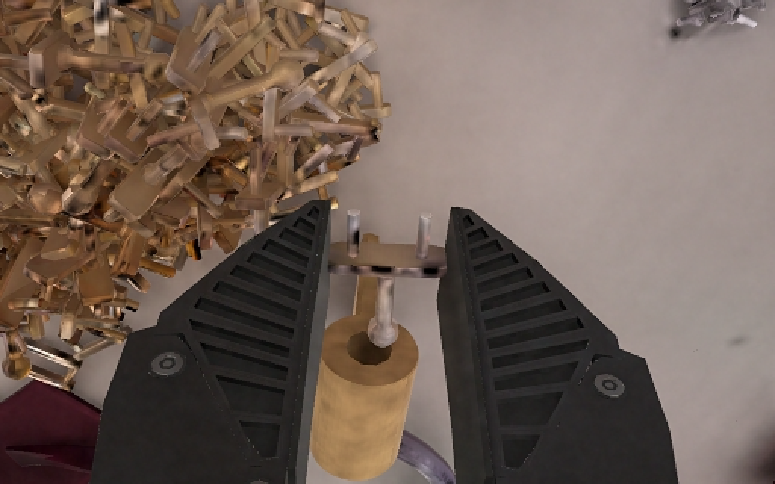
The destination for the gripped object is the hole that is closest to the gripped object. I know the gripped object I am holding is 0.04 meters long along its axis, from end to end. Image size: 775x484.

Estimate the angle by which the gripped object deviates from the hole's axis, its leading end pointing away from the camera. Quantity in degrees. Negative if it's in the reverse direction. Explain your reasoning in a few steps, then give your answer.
If it were straight, the gripped object would be seen about 46° from end-on
It's seen about 42° from end-on
Its back end leans 46 - 42 = 4° towards the camera, so its leading end points away from the camera
Answer: +4
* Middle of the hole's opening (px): [369, 347]
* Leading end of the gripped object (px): [382, 341]
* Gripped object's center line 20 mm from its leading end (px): [385, 282]
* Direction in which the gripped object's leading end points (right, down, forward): [-0.04, 0.77, 0.64]
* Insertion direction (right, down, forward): [-0.13, 0.80, 0.58]
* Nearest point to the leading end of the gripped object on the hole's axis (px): [370, 341]
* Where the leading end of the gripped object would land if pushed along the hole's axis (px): [381, 348]
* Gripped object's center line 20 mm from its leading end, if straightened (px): [393, 279]
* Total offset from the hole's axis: 3.1 mm
